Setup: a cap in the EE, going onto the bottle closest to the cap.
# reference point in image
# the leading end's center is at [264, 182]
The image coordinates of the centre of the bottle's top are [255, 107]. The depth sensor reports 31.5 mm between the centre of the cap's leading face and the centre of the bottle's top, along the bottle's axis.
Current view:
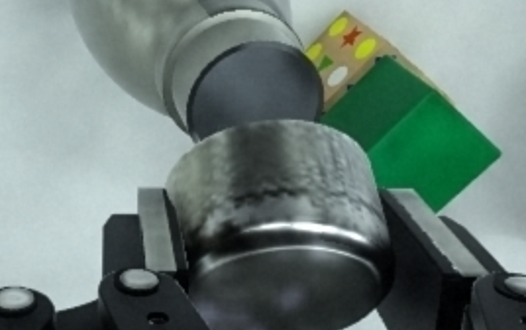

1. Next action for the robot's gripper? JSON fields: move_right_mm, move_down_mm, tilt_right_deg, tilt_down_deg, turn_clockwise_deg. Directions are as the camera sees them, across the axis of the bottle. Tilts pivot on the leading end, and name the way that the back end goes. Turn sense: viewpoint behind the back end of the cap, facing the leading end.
{"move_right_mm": 6.7, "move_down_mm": -3.1, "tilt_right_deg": 5, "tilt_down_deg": -24, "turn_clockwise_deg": 0}
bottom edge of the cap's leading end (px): [248, 239]
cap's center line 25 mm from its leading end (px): [282, 292]
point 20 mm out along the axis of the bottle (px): [282, 143]
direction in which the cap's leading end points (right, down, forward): [0.03, -0.77, 0.64]
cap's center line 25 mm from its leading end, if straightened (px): [307, 248]
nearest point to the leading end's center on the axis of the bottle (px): [300, 167]
